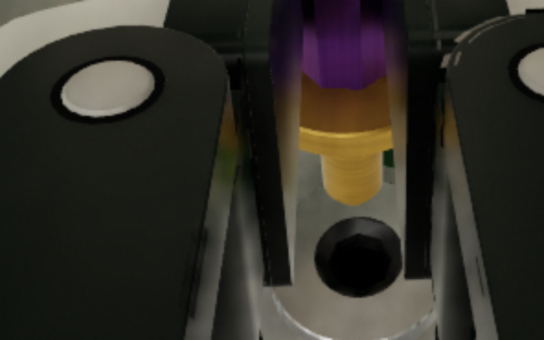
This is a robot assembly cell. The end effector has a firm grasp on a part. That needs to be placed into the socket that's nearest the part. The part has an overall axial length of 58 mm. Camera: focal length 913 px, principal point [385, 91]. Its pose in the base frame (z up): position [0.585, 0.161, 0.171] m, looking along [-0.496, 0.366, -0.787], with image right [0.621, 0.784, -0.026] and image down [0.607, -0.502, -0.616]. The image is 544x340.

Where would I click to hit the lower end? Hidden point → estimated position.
[353, 191]

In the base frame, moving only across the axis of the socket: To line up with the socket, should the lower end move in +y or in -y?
-y

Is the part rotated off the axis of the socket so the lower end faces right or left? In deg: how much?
left, 2°

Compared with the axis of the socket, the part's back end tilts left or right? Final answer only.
right

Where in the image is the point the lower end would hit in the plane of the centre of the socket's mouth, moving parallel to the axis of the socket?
[356, 222]

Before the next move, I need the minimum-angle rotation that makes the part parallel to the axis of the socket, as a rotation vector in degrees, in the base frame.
[3, 1, 0]

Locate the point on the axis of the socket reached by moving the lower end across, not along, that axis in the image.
[356, 226]

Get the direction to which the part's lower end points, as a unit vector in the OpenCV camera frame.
[0.00, 0.65, 0.76]

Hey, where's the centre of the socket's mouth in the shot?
[359, 255]

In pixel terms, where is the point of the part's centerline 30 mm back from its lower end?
[345, 39]

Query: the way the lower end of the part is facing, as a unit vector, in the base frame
[0.02, -0.04, -1.00]

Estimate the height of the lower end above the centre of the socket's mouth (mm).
8 mm

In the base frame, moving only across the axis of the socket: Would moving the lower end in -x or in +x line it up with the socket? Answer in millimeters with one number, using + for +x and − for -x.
5

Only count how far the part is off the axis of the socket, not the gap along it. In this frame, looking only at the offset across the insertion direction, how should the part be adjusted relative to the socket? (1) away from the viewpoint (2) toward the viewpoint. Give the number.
2

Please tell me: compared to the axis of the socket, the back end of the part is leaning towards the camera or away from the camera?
away

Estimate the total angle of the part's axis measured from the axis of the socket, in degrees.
3°
